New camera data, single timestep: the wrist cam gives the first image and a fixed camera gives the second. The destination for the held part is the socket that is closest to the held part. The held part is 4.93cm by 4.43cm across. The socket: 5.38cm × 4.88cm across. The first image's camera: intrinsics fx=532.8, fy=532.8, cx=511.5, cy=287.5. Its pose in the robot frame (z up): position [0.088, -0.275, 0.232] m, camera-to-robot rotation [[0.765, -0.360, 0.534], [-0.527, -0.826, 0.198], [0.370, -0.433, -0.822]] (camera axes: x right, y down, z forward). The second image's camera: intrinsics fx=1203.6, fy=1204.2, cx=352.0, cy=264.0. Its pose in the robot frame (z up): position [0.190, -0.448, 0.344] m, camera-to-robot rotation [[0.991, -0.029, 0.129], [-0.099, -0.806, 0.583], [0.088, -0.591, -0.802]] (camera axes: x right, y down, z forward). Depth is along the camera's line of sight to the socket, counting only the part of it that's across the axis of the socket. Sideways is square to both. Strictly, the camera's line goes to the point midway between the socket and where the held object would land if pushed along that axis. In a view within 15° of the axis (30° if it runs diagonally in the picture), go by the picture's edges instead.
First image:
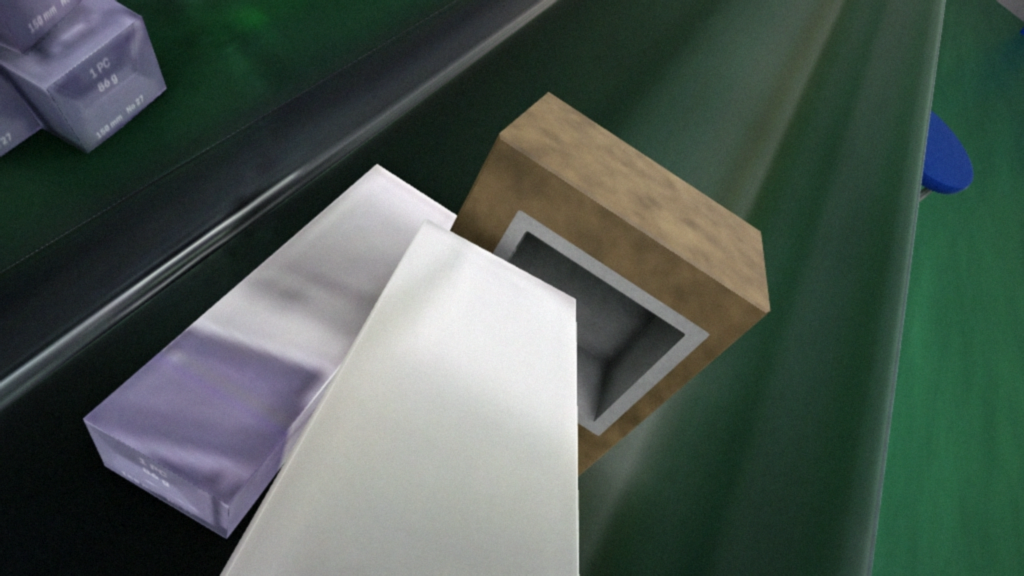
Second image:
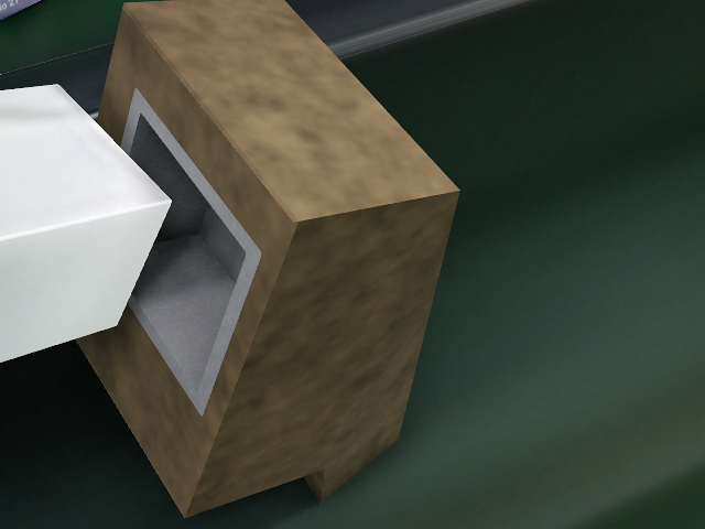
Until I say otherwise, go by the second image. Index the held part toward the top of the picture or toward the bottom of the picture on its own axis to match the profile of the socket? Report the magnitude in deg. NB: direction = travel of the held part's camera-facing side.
1° up

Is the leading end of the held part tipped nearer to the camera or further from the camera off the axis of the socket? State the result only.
further

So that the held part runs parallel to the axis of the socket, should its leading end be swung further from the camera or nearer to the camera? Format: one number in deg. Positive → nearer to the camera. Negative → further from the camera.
+13

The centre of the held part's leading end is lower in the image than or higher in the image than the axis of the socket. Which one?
higher

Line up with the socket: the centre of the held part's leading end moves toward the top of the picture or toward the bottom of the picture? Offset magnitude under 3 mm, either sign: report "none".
down

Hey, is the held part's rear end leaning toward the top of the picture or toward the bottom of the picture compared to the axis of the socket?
down

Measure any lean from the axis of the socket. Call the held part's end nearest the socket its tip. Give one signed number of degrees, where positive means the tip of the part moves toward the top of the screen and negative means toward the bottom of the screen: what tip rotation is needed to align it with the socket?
-3

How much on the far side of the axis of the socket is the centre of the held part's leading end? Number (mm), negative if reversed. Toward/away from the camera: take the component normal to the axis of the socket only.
+24
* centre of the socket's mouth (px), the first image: (563, 335)
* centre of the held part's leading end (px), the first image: (468, 314)
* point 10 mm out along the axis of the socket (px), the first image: (554, 355)
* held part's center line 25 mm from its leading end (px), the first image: (452, 367)
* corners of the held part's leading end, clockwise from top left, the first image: (425, 217), (576, 299), (504, 393), (368, 327)
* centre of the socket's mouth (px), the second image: (168, 252)
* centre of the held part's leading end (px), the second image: (87, 206)
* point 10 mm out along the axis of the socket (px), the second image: (133, 259)
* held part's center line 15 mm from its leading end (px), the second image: (41, 215)
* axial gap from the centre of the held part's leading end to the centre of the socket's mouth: 8 mm
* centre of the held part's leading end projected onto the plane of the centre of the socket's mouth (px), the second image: (114, 201)
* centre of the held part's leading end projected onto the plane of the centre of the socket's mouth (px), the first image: (478, 299)
